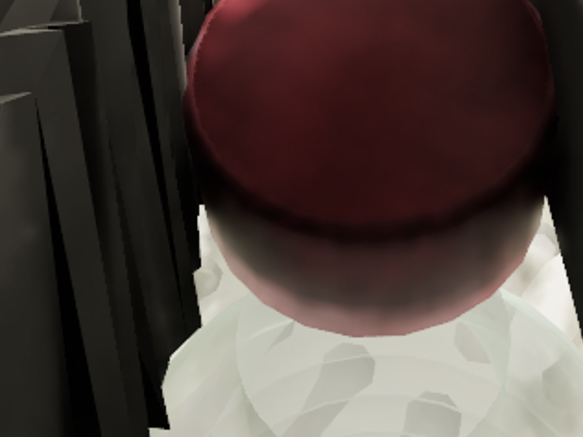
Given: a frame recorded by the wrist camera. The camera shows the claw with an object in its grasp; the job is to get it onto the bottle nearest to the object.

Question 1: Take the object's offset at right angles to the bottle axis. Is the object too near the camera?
No
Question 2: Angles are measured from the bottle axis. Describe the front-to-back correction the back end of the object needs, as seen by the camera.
Leaning away from the camera
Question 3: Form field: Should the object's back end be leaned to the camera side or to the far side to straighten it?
The back end should be leaned 6° to the far side.
